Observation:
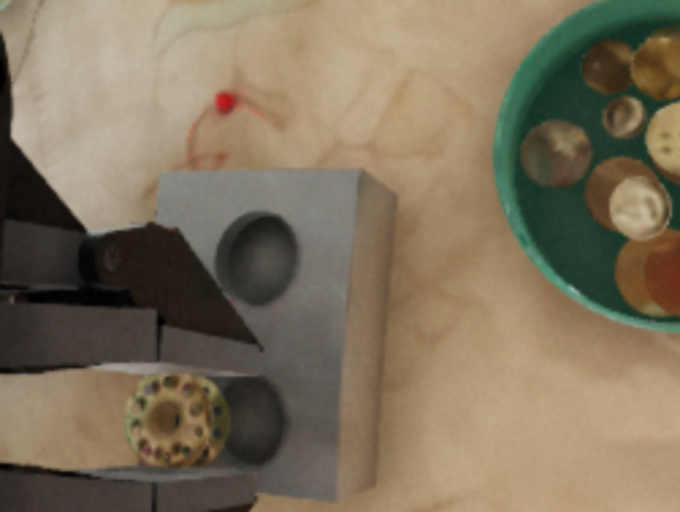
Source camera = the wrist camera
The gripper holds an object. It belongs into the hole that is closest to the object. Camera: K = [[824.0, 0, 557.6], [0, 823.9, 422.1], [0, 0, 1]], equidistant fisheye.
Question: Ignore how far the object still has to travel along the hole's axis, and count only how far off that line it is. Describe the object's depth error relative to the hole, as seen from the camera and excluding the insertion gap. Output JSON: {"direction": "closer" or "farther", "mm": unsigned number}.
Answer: {"direction": "farther", "mm": 5.2}

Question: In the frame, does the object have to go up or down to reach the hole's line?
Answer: It has to go down in the frame.

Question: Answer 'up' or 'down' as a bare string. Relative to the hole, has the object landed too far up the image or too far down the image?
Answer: up

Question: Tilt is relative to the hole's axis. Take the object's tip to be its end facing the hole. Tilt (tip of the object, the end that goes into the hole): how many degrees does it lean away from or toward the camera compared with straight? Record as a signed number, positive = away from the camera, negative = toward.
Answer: 9°
